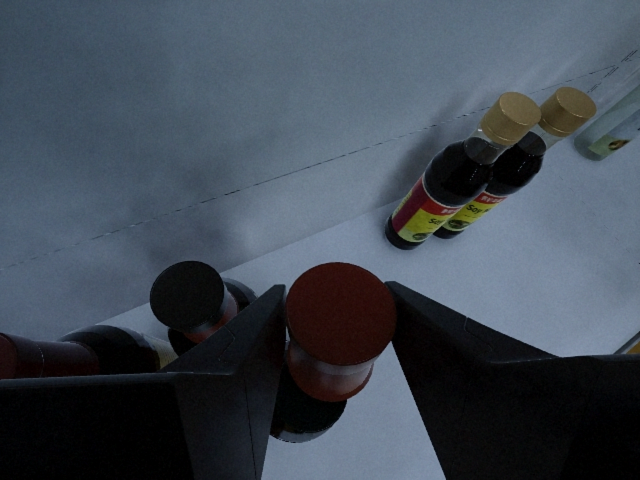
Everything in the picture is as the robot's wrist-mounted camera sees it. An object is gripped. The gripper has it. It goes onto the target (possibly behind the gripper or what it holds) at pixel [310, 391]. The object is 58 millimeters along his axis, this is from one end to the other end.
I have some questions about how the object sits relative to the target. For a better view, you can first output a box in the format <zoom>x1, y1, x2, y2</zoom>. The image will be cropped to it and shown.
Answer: <zoom>210, 230, 460, 480</zoom>
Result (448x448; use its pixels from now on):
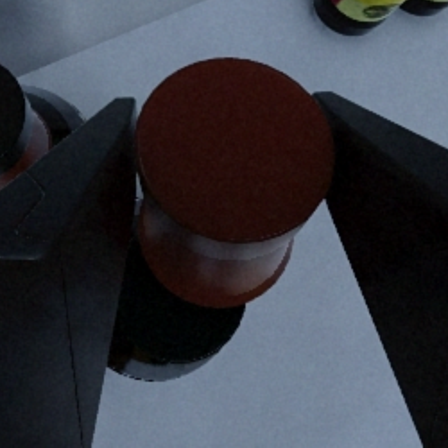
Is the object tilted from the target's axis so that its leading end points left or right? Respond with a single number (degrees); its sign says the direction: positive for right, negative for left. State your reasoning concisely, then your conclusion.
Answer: Leading end at [215, 224]
50 mm back along its center line: [234, 158]
If it were straight, that would be at [267, 202]
The difference has a component of 29.8 px left
At about 5.74 px/mm, that's 29.8 / 5.74 = 5.2 mm
Its rear end leans asin(5.2 / 50) = 6° that way, so its leading end points right
Final answer: 6
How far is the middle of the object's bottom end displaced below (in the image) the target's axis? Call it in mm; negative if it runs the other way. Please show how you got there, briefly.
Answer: Leading end at [215, 224], target at [180, 289]
Gap along the axis ≈ 5.4 mm
Pushed straight on, it lands at [212, 225]
Its miss has a component of 63.6 px up in the image
Scale that way ≈ 4.32 px/mm
Offset = 63.6 / 4.32 = 14.7 mm
Final answer: -14.7
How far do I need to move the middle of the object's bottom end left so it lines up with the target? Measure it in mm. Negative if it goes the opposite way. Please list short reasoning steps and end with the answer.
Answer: Leading end at [215, 224], target at [180, 289]
Gap along the axis ≈ 5.4 mm
Pushed straight on, it lands at [212, 225]
Its miss has a component of 31.8 px right
Scale that way ≈ 3.92 px/mm
Offset = 31.8 / 3.92 = 8.1 mm
Final answer: 8.1
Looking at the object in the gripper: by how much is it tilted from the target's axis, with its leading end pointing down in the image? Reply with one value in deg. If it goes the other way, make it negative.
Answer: 8
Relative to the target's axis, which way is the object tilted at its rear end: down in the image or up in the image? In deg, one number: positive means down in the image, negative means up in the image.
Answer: -8
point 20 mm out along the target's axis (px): [191, 292]
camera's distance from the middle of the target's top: 14.9 cm
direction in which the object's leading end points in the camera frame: [-0.04, 0.55, 0.84]
